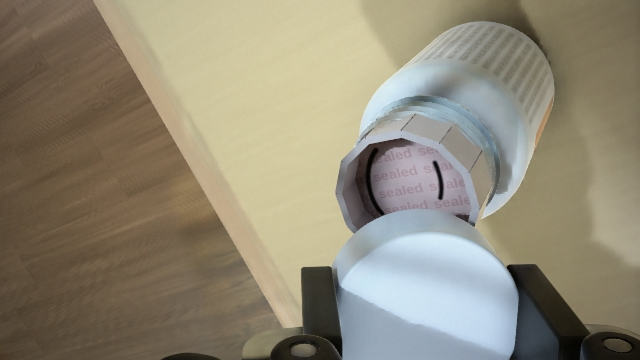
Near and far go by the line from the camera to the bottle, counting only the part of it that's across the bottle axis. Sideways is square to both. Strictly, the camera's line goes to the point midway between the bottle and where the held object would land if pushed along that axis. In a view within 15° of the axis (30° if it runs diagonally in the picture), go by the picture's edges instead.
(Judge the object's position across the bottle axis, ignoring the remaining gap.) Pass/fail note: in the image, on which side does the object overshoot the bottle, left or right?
Right
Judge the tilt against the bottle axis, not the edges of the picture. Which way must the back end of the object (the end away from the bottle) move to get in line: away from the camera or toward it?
Away from the camera
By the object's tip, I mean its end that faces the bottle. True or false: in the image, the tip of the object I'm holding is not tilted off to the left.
False
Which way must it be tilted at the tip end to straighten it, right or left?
right
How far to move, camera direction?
14 mm toward the camera.
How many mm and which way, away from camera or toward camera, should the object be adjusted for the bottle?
14 mm toward the camera.
